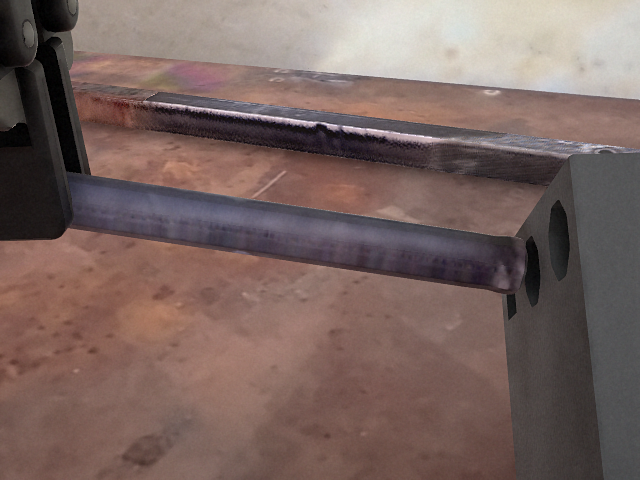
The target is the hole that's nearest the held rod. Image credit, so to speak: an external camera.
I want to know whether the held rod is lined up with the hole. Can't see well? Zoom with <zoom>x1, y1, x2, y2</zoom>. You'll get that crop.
<zoom>360, 120, 640, 400</zoom>
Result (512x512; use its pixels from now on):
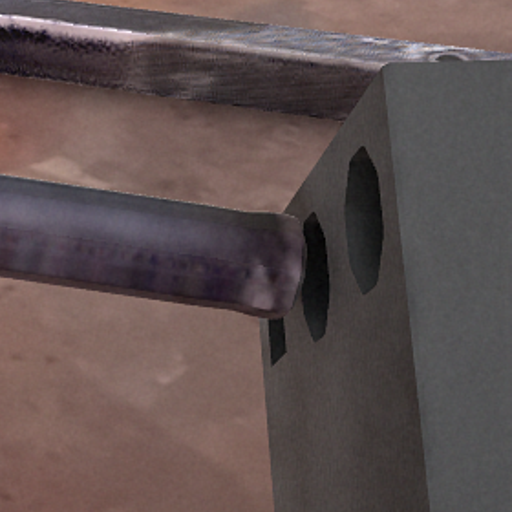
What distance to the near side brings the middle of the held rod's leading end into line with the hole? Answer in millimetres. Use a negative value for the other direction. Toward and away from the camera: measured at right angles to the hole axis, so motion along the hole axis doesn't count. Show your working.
Leading end at (297, 269), hole at (314, 277)
Gap along the axis ≈ 3.2 mm
Pushed straight in, it lands at (324, 269)
Its miss has a component of 10.3 px to the near side
Scale that way ≈ 1.87 px/mm
Offset = 10.3 / 1.87 = 5.5 mm
=> -5.5
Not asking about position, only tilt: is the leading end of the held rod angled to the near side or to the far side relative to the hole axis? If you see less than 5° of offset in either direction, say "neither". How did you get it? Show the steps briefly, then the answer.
If it were straight, the held rod would be seen about 78° from end-on
It's seen about 77° from end-on
Its back end leans 78 - 77 = 1° to the near side, so its leading end points to the far side
=> neither
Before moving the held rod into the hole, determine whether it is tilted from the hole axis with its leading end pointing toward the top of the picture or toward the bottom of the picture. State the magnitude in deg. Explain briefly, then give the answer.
Leading end at (297, 269)
20 mm back along its center line: (134, 245)
If it were straight, that would be at (133, 273)
The difference has a component of 27.9 px toward the top of the picture
At about 8.21 px/mm, that's 27.9 / 8.21 = 3.4 mm
Its back end leans asin(3.4 / 20) = 10° that way, so its leading end points toward the bottom of the picture
=> 10° down
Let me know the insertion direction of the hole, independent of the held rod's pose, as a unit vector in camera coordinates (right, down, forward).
[1.00, -0.03, -0.01]
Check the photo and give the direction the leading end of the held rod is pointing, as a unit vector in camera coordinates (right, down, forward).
[0.99, 0.15, 0.00]
